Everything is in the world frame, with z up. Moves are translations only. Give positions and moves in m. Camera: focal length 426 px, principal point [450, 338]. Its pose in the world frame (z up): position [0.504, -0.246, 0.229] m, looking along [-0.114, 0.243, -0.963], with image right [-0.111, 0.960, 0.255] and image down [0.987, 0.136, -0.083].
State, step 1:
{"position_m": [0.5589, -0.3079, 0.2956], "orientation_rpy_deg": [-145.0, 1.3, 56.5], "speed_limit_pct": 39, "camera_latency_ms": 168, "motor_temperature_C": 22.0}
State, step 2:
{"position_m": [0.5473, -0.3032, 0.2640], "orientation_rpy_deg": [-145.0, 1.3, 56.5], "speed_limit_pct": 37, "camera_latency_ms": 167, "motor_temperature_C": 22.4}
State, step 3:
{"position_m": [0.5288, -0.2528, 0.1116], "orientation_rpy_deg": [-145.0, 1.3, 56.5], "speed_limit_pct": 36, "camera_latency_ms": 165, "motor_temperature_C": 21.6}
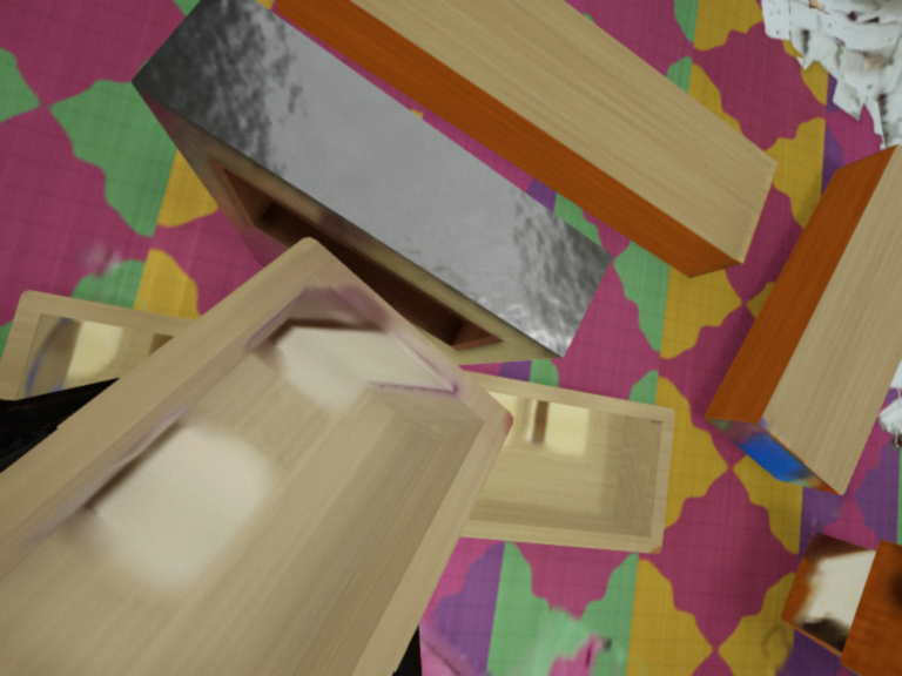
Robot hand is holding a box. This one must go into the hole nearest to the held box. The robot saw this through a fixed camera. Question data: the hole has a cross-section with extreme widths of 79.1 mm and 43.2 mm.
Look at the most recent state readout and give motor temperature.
21.6 C

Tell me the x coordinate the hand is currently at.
0.5288 m
